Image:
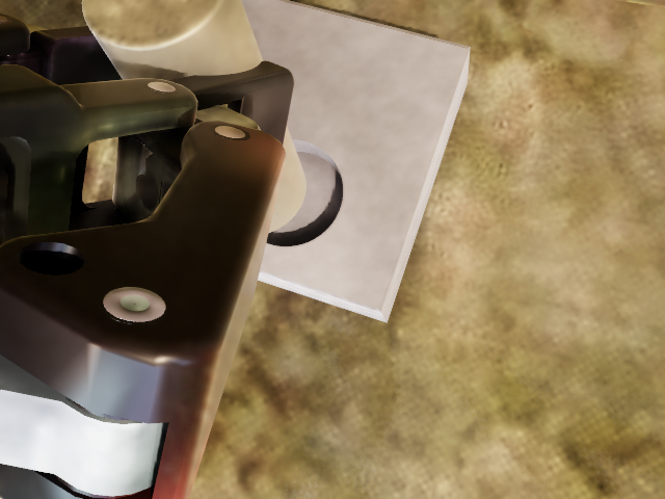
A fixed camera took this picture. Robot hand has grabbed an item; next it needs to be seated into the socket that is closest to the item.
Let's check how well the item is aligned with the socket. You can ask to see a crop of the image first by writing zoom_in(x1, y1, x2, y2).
zoom_in(60, 0, 460, 400)
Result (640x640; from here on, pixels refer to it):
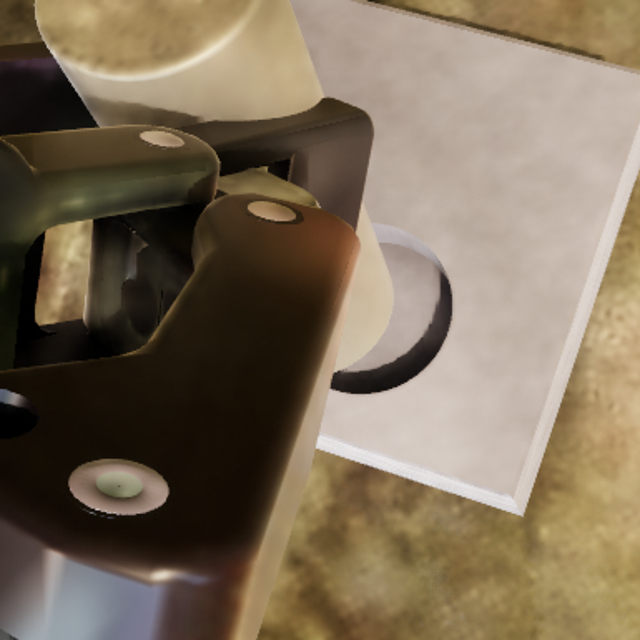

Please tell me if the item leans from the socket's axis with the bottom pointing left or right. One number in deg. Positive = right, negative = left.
1

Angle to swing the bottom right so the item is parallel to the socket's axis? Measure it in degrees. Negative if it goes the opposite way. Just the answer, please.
-1

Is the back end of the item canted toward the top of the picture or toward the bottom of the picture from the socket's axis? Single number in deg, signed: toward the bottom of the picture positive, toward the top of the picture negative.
-12

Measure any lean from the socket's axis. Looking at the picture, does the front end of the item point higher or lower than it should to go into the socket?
lower

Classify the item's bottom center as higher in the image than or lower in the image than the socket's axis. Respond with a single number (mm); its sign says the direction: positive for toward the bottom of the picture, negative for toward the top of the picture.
0.5

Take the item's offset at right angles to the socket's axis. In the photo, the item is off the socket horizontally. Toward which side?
The left side

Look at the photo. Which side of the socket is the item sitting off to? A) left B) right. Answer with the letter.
A

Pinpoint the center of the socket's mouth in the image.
(363, 307)

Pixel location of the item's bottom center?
(313, 304)

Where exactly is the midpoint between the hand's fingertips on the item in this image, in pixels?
(259, 143)

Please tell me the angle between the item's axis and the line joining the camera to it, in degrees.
31°

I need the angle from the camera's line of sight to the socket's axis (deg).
19°

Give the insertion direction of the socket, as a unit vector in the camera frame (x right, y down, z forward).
[0.13, 0.21, 0.97]

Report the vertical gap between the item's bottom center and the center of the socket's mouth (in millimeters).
4.3 mm

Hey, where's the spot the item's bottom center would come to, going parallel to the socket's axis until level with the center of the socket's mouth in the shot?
(319, 312)

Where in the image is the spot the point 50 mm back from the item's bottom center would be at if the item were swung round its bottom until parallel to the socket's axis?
(224, 196)

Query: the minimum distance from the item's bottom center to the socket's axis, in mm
7.8 mm
